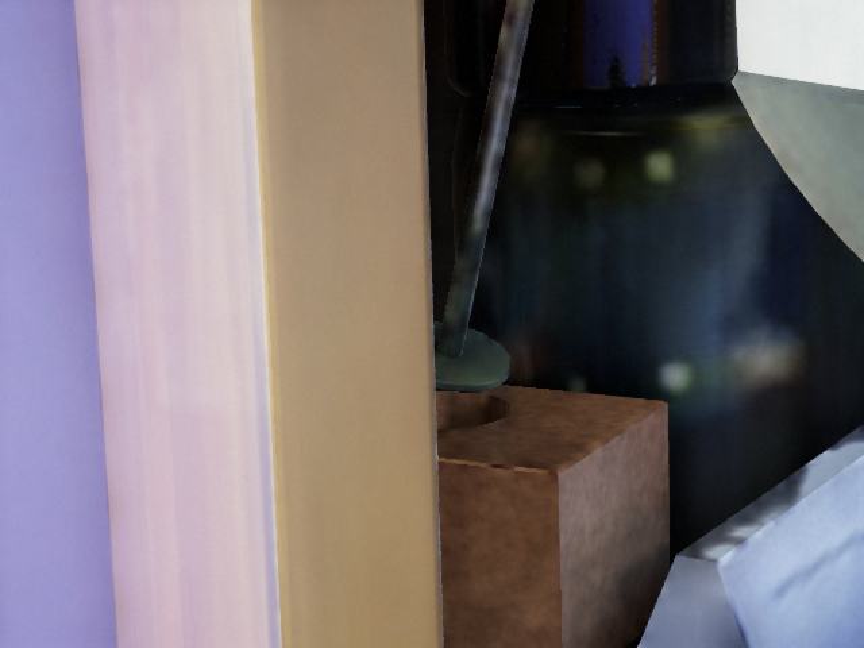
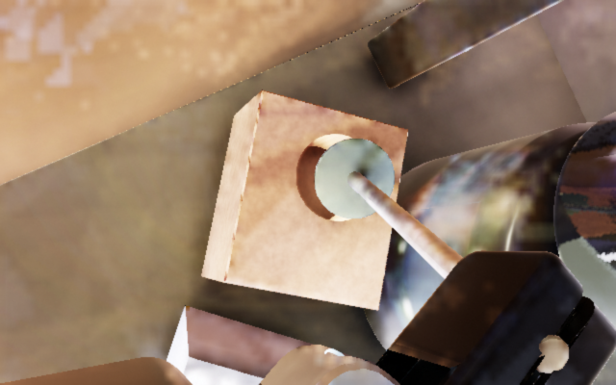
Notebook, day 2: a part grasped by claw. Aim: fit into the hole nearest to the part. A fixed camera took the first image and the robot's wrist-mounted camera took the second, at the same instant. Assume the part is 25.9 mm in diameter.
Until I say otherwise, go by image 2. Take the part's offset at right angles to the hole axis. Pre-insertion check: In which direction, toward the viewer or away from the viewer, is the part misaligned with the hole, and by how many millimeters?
Away from the viewer, 1 mm

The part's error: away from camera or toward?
Away from the camera.

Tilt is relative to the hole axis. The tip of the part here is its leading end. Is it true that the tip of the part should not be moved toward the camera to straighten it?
No

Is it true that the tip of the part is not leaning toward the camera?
Yes

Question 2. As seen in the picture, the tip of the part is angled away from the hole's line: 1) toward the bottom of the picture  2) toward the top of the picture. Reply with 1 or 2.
2

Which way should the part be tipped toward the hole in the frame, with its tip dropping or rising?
dropping

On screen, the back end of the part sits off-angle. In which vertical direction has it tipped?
Down

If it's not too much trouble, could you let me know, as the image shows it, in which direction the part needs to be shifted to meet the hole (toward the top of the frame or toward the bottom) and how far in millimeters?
Toward the top of the frame, 2 mm

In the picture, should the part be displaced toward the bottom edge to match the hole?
No

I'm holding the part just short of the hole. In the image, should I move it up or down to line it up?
up
